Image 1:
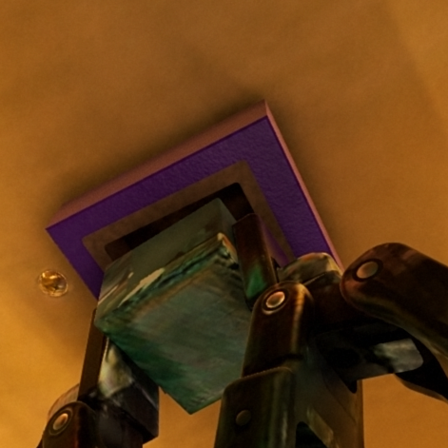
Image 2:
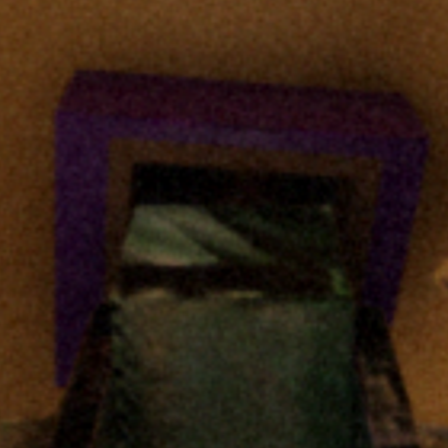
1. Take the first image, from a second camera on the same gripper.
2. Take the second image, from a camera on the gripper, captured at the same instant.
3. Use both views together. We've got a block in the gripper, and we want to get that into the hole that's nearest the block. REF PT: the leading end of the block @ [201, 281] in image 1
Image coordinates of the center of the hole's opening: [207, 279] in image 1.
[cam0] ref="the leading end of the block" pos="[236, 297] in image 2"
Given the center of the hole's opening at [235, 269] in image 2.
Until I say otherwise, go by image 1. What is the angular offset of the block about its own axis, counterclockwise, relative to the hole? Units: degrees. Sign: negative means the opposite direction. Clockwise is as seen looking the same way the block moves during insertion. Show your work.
Across its leading end, its midline runs from [149, 312] to [257, 248]
Matched to the hole, that would run from [145, 307] to [260, 253]
So it's rolled about 6° counterclockwise
Final answer: 6

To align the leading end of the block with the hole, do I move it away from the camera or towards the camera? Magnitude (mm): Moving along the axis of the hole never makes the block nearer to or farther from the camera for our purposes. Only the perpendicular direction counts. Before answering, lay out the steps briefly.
Image 1: leading end at [201, 281], hole at [207, 279]
Image 2: leading end at [236, 297], hole at [235, 269]
Let g be the gap along the axis, d the offset away from image 1's camera, and s the offset to the right in image 1
s ≈ -1.6 mm
In image 1 it looks 0.7 mm out along the axis: 0.47 g + 0.88 d + 0.01 s = 0.7
In image 2 it looks 5.2 mm out along the axis: 0.63 g - 0.59 d - 0.51 s = 5.2
Solving: g = 5.1 mm, d = -1.9 mm
Final answer: Away, 1.9 mm

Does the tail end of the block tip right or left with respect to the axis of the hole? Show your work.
Leading end at [201, 281]
20 mm back along its center line: [204, 323]
If it were straight, that would be at [197, 317]
The difference has a component of 7.2 px right
At about 3.84 px/mm, that's 7.2 / 3.84 = 1.9 mm
Its tail end leans asin(1.9 / 20) = 5° that way, so its leading end points left
Final answer: Right

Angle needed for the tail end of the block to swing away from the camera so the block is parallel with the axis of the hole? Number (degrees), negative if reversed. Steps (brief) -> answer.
Leading end at [201, 281]
20 mm back along its center line: [204, 323]
If it were straight, that would be at [197, 317]
The difference has a component of 5.1 px away from the camera
At about 3.25 px/mm, that's 5.1 / 3.25 = 1.6 mm
Its tail end leans asin(1.6 / 20) = 5° that way, so its leading end points towards the camera
Final answer: -5

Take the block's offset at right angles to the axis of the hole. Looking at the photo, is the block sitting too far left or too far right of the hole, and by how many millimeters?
Too far left, 1.6 mm

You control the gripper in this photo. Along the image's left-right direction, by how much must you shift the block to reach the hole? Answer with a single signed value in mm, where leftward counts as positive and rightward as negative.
-1.6 mm

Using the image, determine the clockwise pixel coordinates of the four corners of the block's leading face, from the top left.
[105, 265], [217, 194], [291, 296], [188, 353]

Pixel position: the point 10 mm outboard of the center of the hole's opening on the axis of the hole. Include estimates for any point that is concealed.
[205, 296]

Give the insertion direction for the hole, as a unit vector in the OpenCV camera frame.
[0.00, -0.51, 0.86]

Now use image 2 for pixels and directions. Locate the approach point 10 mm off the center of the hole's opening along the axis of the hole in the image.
[236, 305]

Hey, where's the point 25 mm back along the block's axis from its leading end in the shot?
[235, 389]

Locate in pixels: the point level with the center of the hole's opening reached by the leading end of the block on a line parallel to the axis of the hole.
[235, 280]

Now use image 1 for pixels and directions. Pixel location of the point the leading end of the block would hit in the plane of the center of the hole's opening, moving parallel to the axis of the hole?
[202, 273]
